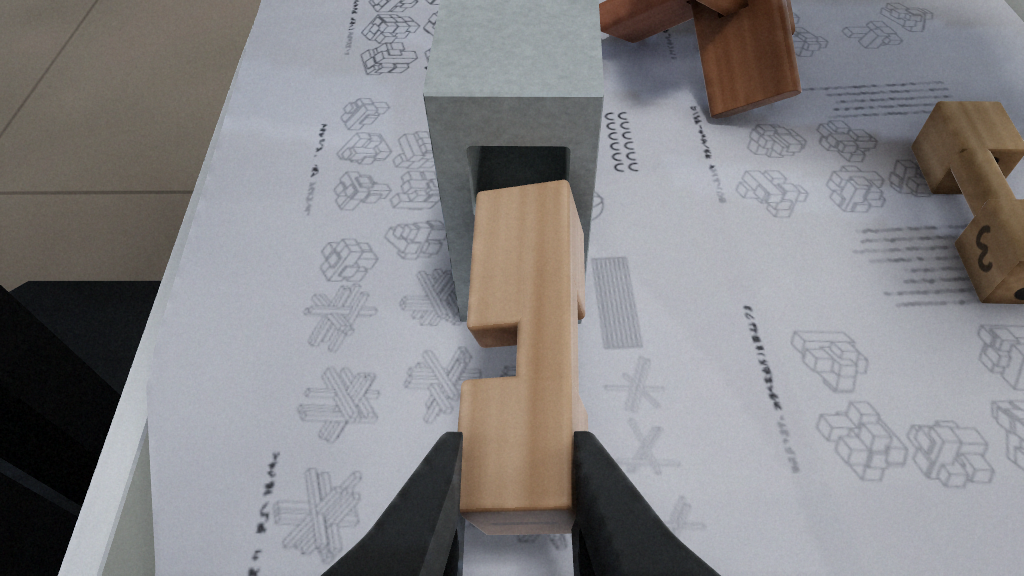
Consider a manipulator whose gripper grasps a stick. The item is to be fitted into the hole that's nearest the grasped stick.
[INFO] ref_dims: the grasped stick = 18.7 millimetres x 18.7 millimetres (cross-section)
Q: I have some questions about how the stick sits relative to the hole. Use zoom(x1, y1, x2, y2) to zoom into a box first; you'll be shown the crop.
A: zoom(300, 0, 850, 550)
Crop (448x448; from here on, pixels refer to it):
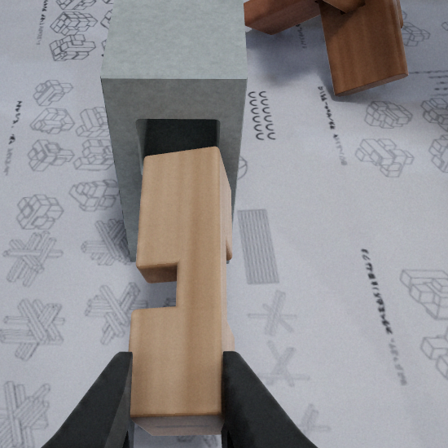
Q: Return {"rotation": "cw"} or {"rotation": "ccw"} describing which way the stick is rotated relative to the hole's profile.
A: {"rotation": "ccw"}
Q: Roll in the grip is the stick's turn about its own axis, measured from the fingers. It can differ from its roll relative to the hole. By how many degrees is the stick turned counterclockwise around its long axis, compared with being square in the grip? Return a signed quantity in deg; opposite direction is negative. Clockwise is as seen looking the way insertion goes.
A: 14
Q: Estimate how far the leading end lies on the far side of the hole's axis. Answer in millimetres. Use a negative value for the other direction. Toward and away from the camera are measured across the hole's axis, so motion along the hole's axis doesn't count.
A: 3.9
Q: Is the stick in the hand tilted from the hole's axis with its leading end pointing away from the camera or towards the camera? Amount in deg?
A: towards, 5°
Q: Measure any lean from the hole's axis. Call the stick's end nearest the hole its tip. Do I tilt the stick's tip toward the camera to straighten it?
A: No.
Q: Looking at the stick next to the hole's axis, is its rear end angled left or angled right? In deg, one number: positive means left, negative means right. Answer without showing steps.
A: 0
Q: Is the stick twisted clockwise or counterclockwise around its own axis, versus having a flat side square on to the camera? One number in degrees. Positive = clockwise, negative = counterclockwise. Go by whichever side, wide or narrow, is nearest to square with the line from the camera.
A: -14
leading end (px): (189, 172)
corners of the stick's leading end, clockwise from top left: (142, 154), (218, 143), (231, 189), (163, 197)
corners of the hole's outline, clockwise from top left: (135, 118), (220, 119), (217, 177), (141, 176)
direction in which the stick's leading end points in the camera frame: [0.04, -0.85, 0.52]
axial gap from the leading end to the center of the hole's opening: 4.0 mm
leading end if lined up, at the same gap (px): (177, 161)
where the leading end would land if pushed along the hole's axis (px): (189, 161)
